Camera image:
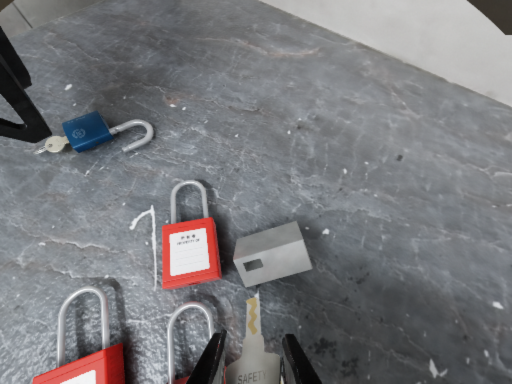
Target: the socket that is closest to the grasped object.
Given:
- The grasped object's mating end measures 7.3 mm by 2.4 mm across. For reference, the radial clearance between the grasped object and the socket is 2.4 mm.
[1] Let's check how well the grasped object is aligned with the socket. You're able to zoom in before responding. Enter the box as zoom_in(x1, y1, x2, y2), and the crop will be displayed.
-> zoom_in(190, 230, 340, 380)
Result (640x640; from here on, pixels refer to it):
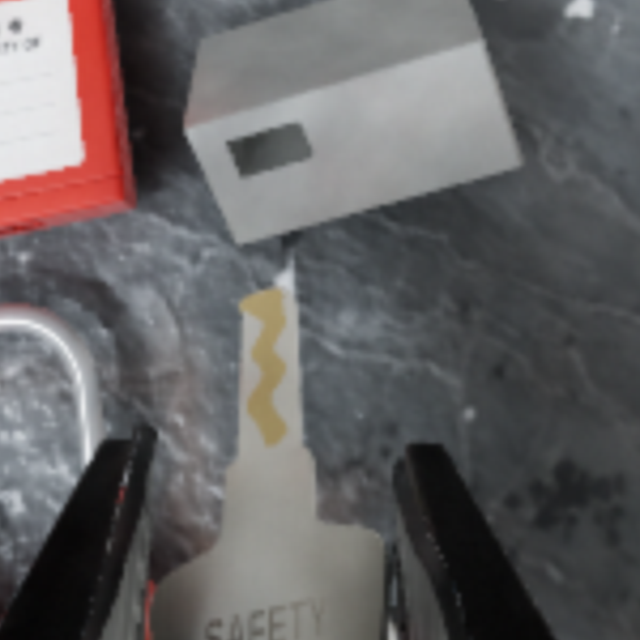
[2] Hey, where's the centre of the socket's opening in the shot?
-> (270, 149)
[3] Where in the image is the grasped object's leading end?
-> (268, 294)
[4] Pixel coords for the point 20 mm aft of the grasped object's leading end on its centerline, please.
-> (267, 438)
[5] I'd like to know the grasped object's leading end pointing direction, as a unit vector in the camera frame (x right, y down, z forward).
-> [-0.01, -0.32, 0.95]
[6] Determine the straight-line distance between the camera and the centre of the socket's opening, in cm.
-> 14.3 cm
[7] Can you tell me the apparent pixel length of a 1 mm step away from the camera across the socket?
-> 5.5
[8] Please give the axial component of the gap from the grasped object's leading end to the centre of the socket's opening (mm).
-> 20.3
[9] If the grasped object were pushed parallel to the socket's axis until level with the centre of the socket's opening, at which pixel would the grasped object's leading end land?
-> (272, 189)
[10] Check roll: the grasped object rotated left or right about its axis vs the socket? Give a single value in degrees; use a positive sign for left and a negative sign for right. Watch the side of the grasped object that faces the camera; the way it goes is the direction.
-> -2
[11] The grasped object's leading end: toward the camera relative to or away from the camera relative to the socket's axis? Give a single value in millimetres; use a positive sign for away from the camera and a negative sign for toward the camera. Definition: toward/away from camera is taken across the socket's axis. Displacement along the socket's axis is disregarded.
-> +7.3
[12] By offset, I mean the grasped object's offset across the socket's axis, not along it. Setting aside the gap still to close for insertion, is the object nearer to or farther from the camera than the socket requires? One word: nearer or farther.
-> farther
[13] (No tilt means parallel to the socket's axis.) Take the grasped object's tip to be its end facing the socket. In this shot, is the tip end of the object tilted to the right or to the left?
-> It's tilted to the left.
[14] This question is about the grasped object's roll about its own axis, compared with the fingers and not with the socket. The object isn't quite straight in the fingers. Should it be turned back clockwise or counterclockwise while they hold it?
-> It should be turned back clockwise, 18 degrees.
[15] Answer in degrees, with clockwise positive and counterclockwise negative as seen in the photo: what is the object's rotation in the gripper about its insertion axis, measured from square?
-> -18°
